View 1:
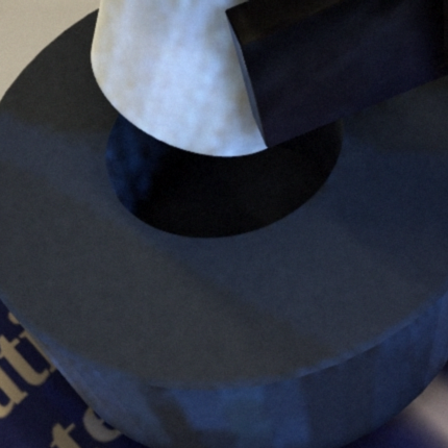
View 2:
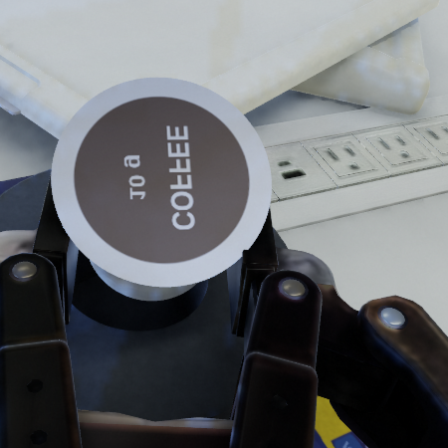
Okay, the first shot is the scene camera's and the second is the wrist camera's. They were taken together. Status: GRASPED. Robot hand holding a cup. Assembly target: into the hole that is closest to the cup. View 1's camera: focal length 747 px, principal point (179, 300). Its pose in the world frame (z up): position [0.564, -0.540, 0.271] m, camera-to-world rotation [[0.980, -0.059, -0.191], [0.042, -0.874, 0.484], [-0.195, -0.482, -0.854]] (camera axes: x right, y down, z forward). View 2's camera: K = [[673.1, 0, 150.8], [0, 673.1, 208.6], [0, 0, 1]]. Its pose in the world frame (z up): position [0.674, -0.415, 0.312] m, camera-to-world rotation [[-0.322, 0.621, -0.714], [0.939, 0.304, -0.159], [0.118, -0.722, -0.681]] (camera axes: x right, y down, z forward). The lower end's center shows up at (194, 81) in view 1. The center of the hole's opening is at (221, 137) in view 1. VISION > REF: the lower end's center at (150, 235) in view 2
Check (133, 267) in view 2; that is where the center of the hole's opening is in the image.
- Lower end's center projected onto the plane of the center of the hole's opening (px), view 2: (146, 264)
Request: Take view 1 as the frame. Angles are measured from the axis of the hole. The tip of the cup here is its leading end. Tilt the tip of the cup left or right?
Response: Right
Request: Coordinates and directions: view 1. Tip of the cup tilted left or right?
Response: Left
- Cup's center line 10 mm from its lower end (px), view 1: (213, 34)
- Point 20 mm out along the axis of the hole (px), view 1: (203, 56)
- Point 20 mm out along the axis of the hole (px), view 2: (140, 219)
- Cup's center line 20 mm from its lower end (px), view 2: (155, 214)
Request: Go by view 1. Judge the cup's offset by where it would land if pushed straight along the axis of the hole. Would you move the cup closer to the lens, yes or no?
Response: Yes
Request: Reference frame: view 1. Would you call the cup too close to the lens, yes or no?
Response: No
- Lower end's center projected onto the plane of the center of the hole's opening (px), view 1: (205, 127)
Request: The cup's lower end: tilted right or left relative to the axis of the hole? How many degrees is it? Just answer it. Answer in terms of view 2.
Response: 0 degrees
